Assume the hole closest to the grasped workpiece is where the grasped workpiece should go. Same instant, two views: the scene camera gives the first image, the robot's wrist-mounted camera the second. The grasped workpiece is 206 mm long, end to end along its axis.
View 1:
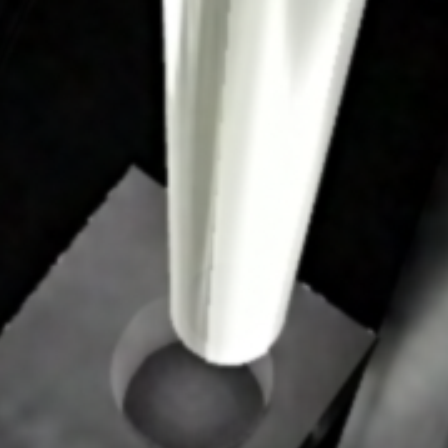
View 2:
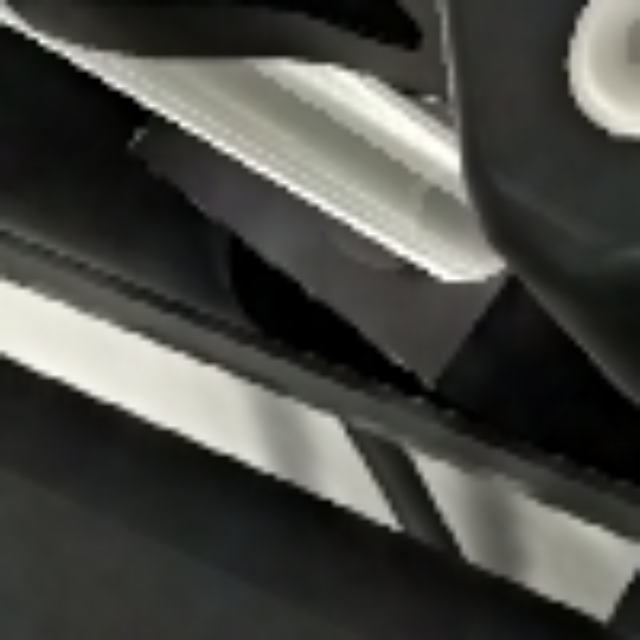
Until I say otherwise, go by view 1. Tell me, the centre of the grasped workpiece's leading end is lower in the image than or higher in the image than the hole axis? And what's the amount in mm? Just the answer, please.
6 mm higher

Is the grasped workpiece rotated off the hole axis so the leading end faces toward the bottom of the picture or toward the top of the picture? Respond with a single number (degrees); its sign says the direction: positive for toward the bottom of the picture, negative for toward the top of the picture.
+0.3

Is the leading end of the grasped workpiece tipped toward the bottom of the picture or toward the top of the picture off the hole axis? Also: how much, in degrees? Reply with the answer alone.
0.3 degrees down

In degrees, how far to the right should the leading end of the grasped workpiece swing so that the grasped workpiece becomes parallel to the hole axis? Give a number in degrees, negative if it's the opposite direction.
+0.9
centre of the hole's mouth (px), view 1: (192, 372)
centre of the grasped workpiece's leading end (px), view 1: (227, 307)
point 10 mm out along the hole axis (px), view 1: (191, 349)
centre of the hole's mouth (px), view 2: (399, 181)
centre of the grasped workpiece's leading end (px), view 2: (467, 218)
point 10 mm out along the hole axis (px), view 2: (355, 153)
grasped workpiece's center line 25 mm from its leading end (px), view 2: (359, 150)
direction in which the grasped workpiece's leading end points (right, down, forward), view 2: [0.41, 0.35, 0.84]
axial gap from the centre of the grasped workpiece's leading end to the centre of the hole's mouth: 0 mm
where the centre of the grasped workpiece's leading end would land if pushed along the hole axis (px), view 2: (467, 219)
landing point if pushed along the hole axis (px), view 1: (227, 307)
